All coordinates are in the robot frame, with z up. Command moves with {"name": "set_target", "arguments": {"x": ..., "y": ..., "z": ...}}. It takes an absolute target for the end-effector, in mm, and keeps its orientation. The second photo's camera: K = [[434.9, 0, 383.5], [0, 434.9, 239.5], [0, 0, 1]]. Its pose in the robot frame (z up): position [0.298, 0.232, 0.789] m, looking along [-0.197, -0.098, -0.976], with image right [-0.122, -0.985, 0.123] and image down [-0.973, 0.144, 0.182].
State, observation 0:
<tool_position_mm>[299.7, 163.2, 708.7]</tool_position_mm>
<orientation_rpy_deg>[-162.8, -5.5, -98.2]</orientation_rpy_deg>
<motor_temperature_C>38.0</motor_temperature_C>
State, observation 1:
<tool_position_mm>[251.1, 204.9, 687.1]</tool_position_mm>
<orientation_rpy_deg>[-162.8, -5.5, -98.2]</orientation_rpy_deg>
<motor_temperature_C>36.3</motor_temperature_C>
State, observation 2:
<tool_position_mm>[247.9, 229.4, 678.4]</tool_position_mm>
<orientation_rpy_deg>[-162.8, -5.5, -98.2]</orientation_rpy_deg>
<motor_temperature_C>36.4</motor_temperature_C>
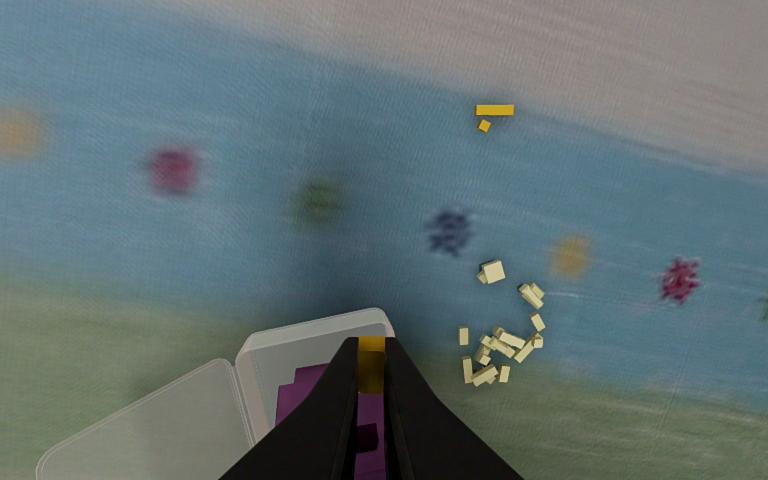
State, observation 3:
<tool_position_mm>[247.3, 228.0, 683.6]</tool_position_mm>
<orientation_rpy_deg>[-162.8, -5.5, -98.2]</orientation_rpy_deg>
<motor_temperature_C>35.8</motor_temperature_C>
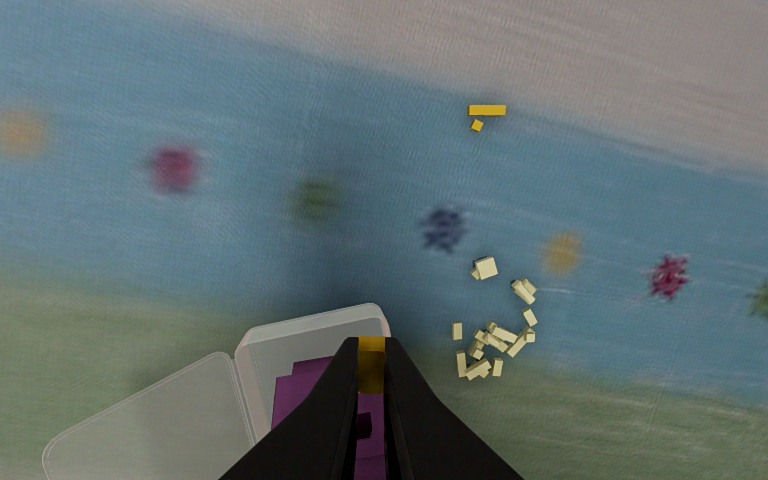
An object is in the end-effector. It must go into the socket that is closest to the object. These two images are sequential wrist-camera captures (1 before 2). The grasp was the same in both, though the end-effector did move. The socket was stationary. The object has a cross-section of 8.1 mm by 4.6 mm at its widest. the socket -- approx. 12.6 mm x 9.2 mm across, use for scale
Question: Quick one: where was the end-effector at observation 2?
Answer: [247.9, 229.4, 678.4]

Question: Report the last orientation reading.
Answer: [-162.8, -5.5, -98.2]

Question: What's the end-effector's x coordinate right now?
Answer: 247.3 mm

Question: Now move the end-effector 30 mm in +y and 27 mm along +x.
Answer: {"name": "set_target", "arguments": {"x": 274.3, "y": 258.0, "z": 683.6}}
